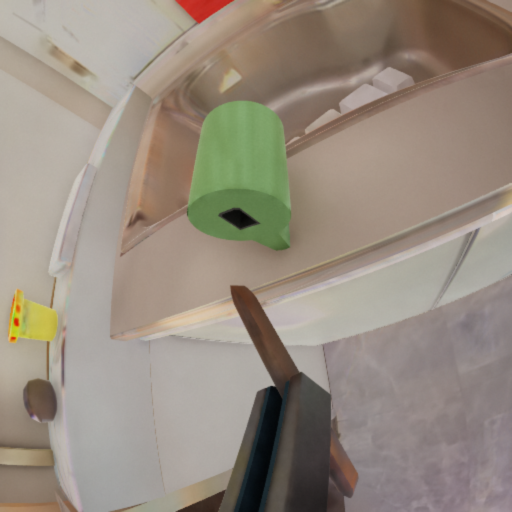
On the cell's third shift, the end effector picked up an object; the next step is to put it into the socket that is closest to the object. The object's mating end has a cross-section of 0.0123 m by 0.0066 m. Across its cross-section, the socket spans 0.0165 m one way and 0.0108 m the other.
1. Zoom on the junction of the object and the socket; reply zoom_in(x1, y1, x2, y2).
zoom_in(90, 180, 330, 420)
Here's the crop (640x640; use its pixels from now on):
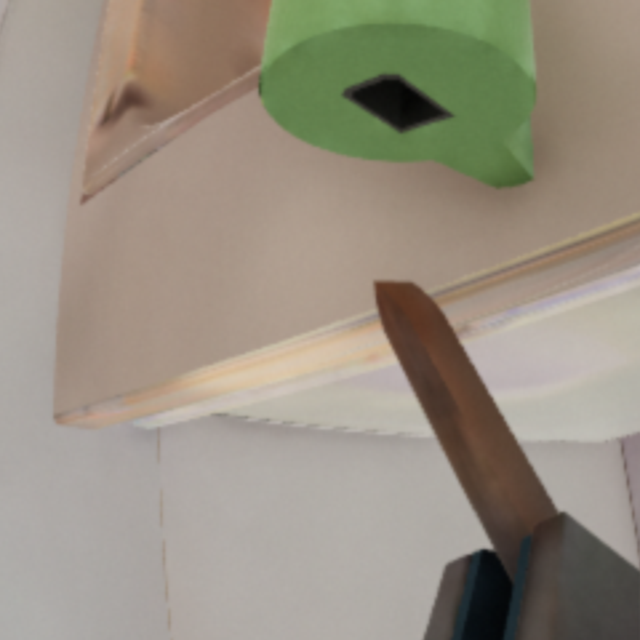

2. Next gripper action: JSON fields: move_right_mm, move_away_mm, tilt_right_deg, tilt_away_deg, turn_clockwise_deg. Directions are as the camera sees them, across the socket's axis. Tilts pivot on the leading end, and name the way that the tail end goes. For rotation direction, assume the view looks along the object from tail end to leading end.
{"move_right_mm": 0.0, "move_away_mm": -0.1, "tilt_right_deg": -27, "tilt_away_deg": 5, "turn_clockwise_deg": 0}

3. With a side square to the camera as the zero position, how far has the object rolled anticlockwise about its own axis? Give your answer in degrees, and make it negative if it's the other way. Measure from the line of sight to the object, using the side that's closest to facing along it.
+30
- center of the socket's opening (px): (397, 104)
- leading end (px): (392, 281)
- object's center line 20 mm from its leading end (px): (447, 386)
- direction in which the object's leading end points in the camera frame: [-0.46, -0.81, 0.36]
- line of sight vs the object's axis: 72 degrees
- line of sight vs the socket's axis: 60 degrees
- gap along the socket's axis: 33.9 mm
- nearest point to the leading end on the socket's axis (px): (392, 281)
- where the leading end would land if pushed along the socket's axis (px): (397, 104)
